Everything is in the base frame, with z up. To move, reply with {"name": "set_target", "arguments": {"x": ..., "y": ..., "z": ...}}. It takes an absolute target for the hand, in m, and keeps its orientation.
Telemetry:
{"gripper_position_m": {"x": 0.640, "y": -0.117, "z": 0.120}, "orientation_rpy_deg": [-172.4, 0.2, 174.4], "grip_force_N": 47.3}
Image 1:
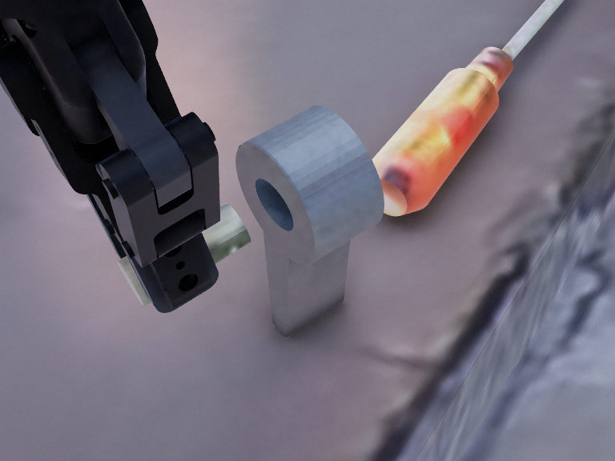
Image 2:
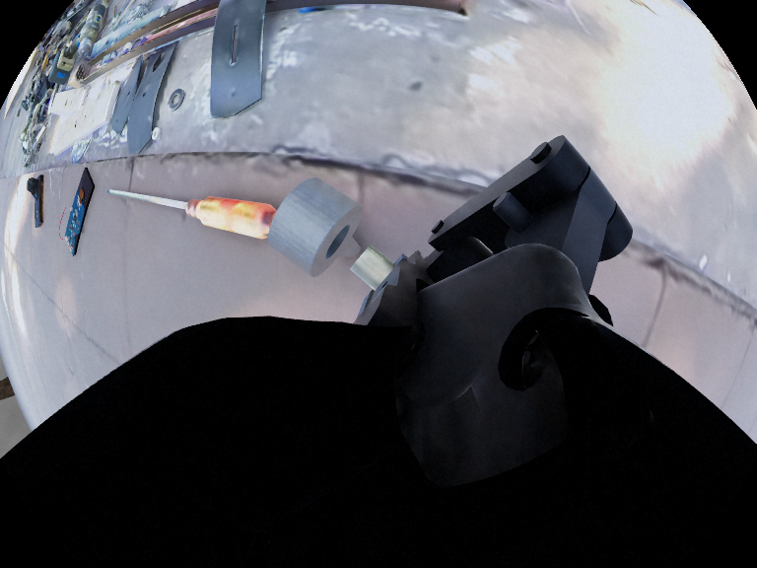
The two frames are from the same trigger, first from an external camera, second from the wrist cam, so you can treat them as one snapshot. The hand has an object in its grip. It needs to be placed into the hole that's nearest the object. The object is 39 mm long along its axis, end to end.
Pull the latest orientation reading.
[-172.4, 0.2, 174.4]
